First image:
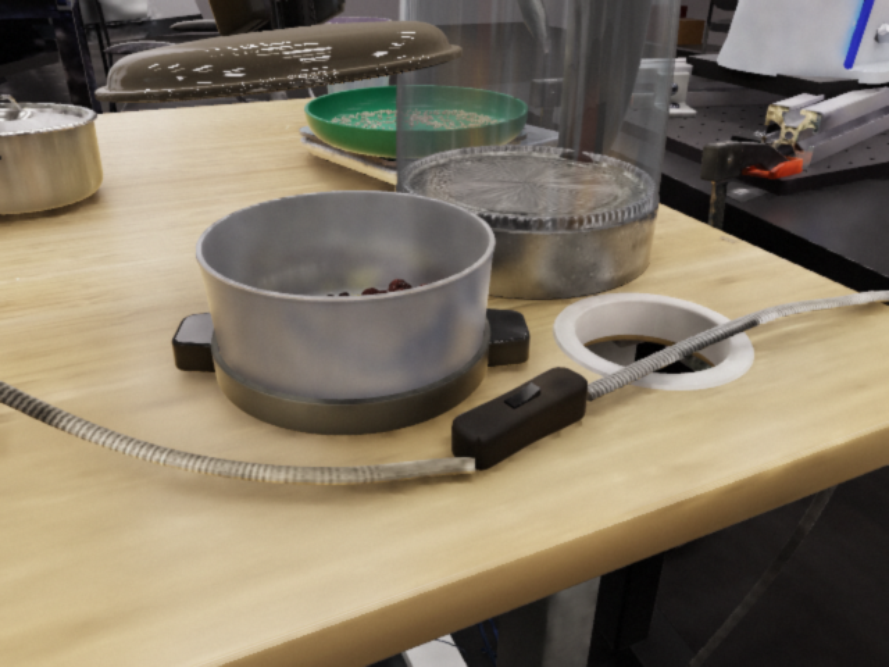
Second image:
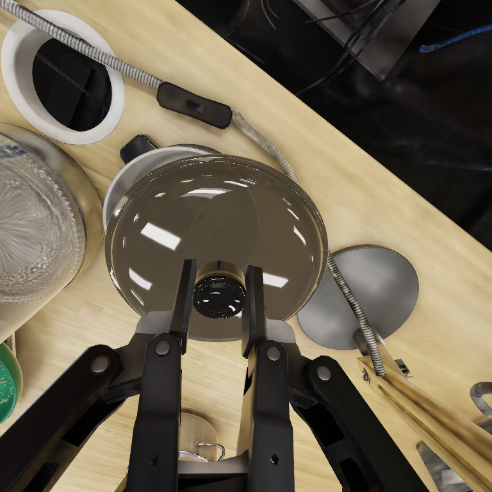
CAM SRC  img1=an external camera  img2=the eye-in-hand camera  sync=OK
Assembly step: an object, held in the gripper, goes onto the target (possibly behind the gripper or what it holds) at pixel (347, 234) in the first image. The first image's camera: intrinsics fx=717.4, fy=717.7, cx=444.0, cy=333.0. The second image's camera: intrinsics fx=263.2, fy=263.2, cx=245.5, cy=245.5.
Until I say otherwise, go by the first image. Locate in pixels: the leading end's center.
(286,75)
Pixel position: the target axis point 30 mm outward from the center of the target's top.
(343,164)
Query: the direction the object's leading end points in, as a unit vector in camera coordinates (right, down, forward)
[0.10, 0.90, 0.42]
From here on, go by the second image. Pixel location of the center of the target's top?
(184,229)
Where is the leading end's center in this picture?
(220,264)
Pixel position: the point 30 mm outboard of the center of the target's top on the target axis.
(177,244)
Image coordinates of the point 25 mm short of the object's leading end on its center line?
(219,294)
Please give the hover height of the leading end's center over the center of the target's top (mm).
68.0 mm
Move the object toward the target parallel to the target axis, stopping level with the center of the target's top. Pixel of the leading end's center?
(222,225)
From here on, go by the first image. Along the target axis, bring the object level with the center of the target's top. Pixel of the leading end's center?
(303,259)
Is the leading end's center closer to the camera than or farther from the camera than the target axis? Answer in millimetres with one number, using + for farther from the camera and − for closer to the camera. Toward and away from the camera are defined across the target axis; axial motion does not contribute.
-24.6
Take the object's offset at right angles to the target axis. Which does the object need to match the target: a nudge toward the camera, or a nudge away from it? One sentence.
It needs a nudge away from the camera.
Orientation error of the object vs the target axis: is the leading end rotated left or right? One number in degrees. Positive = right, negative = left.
5
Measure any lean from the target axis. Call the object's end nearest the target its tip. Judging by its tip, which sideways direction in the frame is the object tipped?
Right
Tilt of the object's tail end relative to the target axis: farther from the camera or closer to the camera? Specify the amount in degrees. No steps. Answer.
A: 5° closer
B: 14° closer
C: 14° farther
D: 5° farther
D
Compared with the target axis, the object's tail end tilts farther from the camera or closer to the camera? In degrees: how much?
farther, 5°
